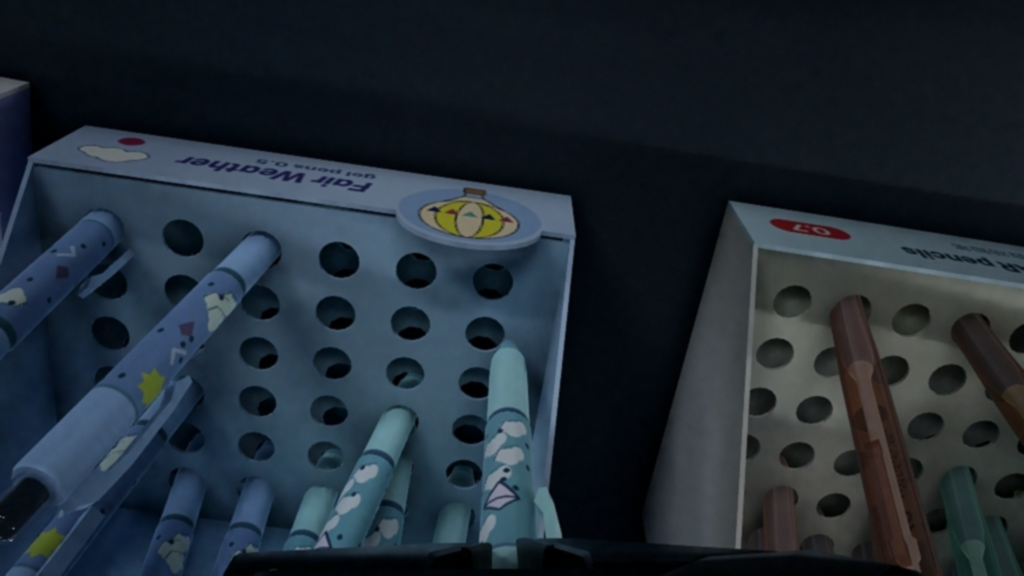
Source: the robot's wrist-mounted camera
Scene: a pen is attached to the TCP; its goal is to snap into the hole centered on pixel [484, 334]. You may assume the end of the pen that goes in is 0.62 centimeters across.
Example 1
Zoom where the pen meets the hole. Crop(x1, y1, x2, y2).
crop(450, 290, 580, 420)
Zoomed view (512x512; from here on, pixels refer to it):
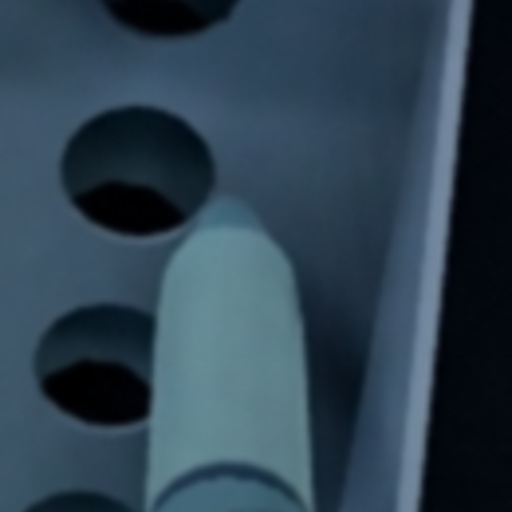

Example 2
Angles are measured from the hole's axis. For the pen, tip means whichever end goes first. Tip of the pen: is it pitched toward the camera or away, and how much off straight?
Away, 5°

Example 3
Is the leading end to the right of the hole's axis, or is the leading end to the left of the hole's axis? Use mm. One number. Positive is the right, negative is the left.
+6.9

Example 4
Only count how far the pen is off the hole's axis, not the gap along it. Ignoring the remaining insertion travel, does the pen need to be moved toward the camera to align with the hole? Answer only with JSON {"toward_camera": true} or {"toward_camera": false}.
{"toward_camera": true}

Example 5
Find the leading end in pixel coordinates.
(229, 207)

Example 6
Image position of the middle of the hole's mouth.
(137, 174)

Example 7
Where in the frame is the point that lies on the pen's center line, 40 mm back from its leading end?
(229, 460)

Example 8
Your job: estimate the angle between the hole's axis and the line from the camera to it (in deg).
28 degrees

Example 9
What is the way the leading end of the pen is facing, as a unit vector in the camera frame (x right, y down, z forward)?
[-0.01, -0.34, 0.94]

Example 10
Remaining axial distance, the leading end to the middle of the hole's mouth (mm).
1.7 mm

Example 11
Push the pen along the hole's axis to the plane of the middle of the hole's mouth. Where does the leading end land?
(229, 197)

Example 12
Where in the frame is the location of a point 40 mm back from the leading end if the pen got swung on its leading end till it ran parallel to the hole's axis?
(225, 507)

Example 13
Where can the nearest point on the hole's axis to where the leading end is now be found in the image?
(137, 185)
